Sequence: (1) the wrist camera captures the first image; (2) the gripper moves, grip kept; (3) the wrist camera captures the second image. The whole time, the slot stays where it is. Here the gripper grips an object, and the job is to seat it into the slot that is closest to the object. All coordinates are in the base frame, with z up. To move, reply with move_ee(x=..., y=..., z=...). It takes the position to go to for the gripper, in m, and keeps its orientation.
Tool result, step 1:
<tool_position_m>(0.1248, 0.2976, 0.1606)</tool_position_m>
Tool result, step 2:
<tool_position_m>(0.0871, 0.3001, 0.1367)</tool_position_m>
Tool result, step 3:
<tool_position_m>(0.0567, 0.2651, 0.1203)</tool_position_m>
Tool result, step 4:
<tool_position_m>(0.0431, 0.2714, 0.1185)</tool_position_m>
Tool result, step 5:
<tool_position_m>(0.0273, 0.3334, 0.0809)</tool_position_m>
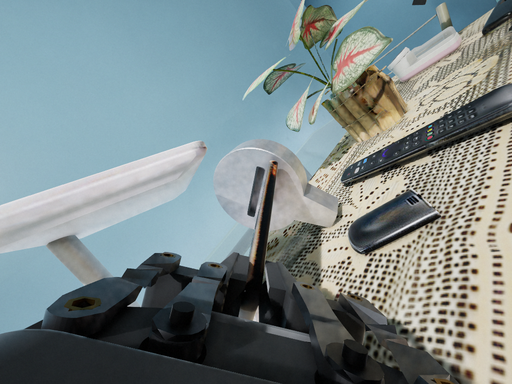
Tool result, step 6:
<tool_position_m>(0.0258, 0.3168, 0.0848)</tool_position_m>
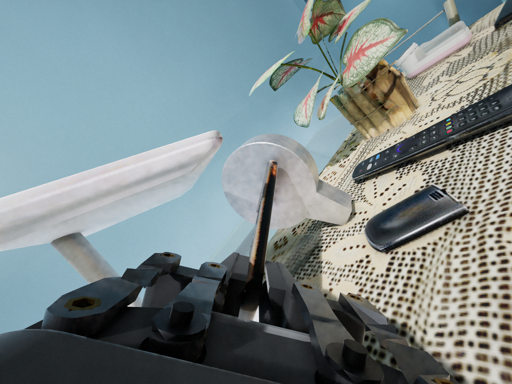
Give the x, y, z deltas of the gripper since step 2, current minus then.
(-0.0613, 0.0167, -0.0519)
